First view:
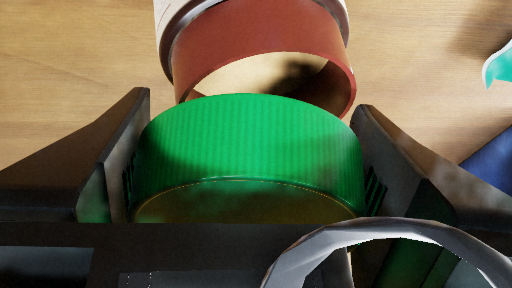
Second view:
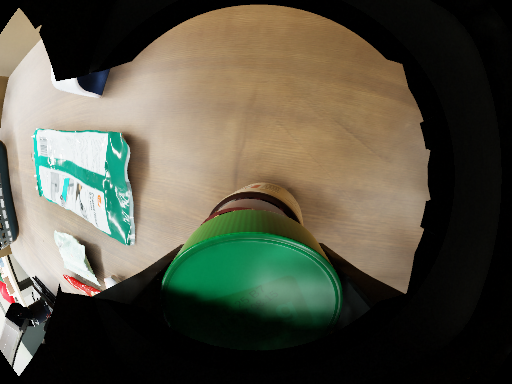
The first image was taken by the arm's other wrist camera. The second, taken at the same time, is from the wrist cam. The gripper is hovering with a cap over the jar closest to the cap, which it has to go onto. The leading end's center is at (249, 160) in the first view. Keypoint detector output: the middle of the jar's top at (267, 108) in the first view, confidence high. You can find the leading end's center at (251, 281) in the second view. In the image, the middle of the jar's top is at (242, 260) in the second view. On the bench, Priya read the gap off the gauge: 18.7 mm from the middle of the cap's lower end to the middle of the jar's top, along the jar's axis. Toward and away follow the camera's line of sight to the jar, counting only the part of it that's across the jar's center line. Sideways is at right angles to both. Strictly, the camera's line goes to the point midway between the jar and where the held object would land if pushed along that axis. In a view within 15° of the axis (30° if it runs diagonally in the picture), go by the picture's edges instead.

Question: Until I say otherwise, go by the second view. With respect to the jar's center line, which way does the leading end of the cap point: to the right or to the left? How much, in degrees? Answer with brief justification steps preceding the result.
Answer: Leading end at (251, 281)
20 mm back along its center line: (251, 311)
If it were straight, that would be at (241, 309)
The difference has a component of 9.7 px to the right
At about 2.71 px/mm, that's 9.7 / 2.71 = 3.6 mm
Its back end leans asin(3.6 / 20) = 10° that way, so its leading end points to the left
=> 10 degrees left
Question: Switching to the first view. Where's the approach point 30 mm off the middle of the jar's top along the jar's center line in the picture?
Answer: (284, 190)
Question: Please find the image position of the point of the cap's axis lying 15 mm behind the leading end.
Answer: (247, 205)
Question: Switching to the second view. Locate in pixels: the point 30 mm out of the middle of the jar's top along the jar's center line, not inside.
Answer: (225, 293)
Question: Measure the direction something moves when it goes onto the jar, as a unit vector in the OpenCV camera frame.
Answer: [0.18, -0.16, 0.97]
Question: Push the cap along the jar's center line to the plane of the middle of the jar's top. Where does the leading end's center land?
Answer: (259, 262)
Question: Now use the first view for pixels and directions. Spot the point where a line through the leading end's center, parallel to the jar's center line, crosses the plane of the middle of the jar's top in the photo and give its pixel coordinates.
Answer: (240, 110)
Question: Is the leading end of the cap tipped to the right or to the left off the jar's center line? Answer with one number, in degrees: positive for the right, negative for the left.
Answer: 10
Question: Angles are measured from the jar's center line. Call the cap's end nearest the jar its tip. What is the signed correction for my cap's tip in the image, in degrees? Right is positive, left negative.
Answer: -10°
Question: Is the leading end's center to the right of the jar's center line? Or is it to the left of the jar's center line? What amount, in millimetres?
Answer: 8.6 mm left
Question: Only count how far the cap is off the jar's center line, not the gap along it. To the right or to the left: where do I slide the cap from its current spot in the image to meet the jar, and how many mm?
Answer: To the right, 8.6 mm
